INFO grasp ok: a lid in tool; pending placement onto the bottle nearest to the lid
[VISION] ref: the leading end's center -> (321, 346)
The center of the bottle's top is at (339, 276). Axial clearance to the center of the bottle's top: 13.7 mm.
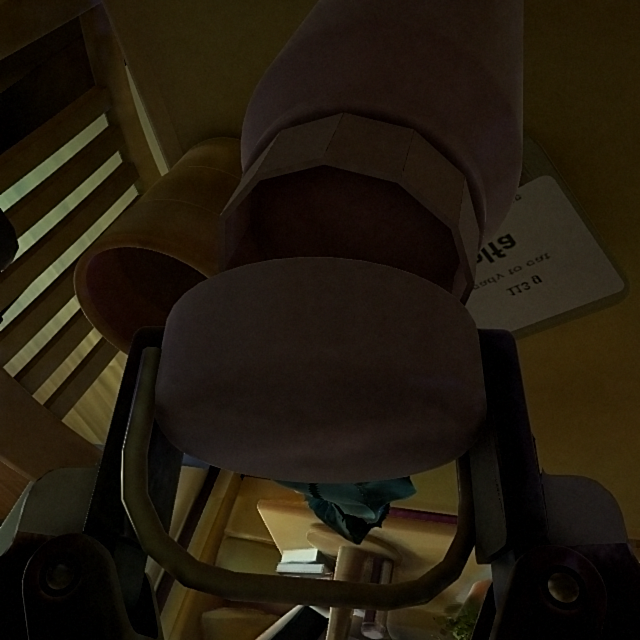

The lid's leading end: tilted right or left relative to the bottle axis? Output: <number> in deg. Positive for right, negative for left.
-14

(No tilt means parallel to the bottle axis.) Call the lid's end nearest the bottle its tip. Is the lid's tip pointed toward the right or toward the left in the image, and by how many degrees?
Toward the left, 14°

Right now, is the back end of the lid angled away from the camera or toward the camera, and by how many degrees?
Away from the camera, 11 degrees

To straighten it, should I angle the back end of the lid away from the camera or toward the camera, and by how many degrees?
Toward the camera, 11 degrees

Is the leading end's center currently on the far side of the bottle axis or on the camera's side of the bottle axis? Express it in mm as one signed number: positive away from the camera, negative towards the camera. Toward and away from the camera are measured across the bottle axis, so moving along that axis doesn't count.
6.6

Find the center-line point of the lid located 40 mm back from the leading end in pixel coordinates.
(314, 566)

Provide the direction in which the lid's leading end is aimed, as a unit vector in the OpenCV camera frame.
[0.03, -0.86, 0.51]

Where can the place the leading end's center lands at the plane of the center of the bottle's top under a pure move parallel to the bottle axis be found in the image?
(336, 299)

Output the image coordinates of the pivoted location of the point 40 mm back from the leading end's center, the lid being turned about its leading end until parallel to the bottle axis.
(257, 540)
